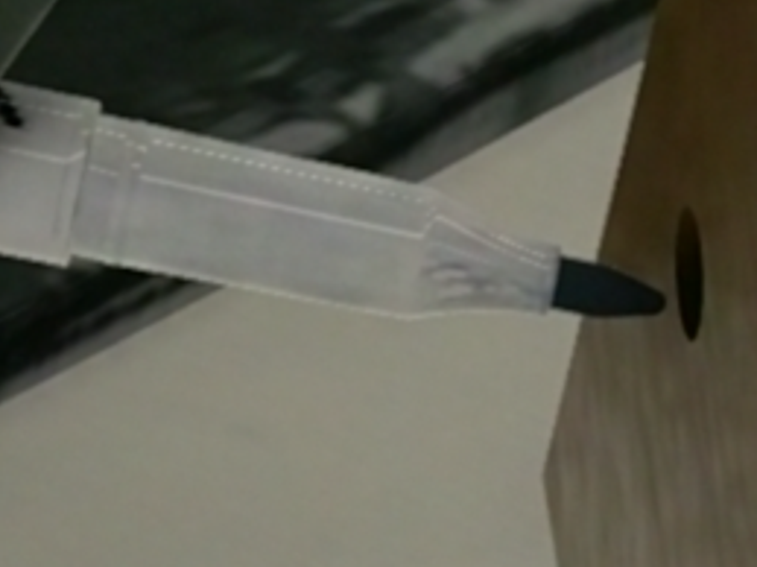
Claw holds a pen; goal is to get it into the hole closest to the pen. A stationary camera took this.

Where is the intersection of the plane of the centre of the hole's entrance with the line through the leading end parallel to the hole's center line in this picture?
(695, 303)
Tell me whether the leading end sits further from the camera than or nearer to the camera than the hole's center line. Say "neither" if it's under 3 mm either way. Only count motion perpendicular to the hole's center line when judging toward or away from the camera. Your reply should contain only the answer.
neither
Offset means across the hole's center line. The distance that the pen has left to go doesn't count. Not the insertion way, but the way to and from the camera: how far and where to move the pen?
1.5 mm farther from the camera
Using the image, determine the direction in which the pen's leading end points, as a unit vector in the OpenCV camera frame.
[0.98, 0.20, 0.02]
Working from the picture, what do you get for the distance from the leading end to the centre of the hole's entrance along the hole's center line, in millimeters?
1.8
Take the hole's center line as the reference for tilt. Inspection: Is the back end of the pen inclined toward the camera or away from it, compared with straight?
The back end is inclined 10° away from the camera.
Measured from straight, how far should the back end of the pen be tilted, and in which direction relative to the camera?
10°, toward the camera
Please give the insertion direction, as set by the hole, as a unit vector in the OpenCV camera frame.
[0.98, -0.04, 0.19]
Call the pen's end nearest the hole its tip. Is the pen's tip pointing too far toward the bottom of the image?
Yes
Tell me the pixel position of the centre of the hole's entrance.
(689, 273)
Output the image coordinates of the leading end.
(666, 304)
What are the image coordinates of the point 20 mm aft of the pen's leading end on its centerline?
(340, 237)
